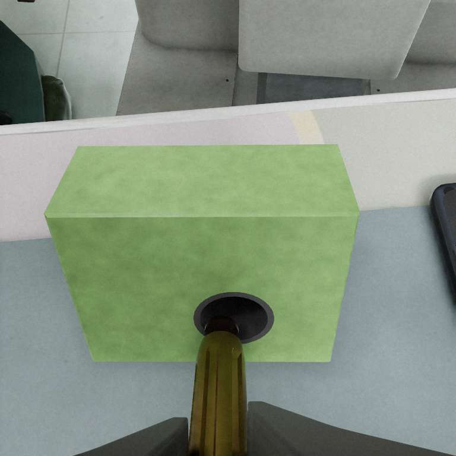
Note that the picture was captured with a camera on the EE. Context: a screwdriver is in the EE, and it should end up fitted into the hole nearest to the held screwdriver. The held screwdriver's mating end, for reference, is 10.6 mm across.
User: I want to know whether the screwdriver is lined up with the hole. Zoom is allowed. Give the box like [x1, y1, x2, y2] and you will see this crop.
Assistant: [90, 196, 350, 456]
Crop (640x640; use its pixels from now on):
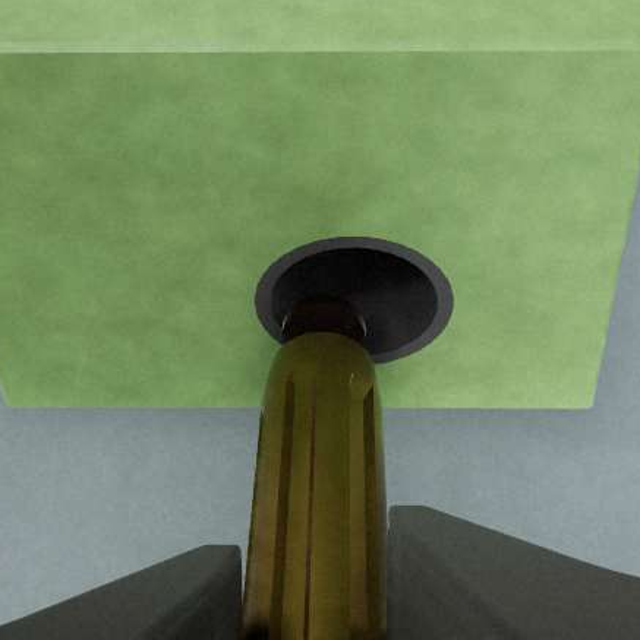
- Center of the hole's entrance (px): (354, 304)
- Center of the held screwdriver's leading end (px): (323, 327)
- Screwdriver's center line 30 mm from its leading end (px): (317, 579)
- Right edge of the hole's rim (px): (437, 306)
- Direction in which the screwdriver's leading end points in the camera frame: [0.00, -0.43, 0.91]
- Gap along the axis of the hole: 1.4 mm
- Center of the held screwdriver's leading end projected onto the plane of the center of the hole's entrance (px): (324, 316)
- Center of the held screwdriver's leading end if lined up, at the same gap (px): (353, 315)
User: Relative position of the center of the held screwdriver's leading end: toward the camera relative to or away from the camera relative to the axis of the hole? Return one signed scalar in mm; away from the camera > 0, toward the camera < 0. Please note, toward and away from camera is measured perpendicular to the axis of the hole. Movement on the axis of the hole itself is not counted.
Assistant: 1.8
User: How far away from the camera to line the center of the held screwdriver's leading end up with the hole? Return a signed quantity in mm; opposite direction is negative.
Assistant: -1.8
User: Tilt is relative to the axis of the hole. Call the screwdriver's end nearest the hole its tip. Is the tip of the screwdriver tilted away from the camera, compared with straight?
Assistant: Yes
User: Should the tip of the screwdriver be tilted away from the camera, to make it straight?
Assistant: No
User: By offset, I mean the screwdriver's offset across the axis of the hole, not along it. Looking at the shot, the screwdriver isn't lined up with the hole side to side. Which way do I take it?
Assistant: Right
